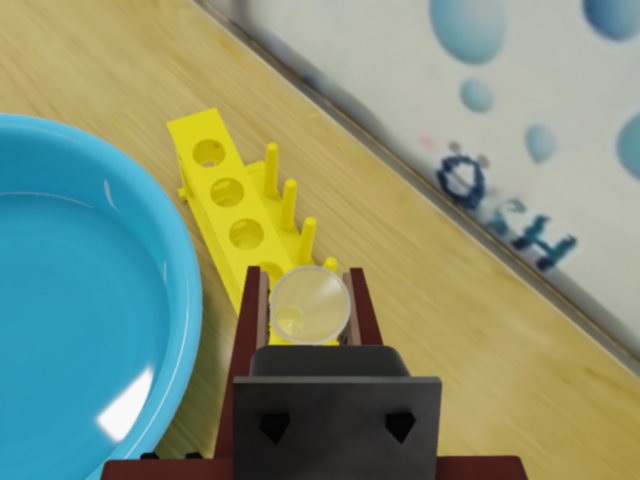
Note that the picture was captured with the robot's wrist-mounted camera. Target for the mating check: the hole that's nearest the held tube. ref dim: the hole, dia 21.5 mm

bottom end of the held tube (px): [288, 322]
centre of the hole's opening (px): [288, 325]
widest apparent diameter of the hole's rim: 37 px
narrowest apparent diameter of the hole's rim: 36 px
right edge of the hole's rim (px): [306, 328]
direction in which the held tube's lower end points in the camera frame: [-0.08, 0.16, 0.98]
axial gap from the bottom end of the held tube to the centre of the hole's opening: 0.0053 m
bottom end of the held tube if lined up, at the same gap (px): [289, 322]
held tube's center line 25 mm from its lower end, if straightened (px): [291, 309]
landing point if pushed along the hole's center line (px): [288, 325]
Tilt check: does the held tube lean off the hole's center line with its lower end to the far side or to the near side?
far side
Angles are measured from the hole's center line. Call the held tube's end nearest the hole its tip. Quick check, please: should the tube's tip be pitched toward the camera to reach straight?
Yes
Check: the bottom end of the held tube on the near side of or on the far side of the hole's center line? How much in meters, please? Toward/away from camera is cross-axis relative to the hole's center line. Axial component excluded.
0.0001 m to the near side
